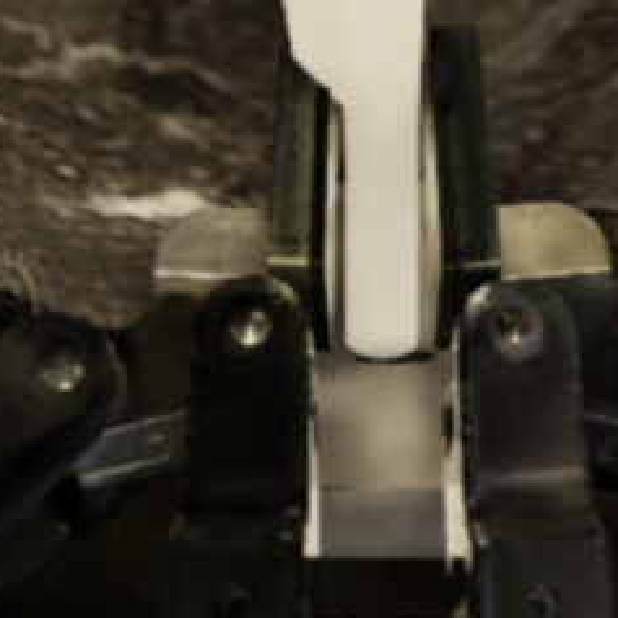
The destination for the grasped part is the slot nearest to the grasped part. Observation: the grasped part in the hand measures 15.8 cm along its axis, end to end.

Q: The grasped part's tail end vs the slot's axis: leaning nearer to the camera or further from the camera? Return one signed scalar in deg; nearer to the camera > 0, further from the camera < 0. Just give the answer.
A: 9
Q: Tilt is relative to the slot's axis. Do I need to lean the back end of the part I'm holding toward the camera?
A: No.
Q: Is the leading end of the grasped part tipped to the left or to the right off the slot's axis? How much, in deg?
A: Left, 2 deg
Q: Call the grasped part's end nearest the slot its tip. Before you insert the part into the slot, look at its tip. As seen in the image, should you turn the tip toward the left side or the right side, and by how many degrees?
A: The right side, 2 degrees
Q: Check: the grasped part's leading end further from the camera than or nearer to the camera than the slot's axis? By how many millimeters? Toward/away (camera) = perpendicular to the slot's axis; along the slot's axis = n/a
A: Further, 0.4 mm
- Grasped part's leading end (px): [382, 355]
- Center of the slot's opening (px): [394, 358]
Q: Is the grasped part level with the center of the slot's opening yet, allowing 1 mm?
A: Yes
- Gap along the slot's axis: 0.8 mm
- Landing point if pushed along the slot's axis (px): [382, 357]
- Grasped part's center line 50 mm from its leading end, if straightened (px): [354, 182]
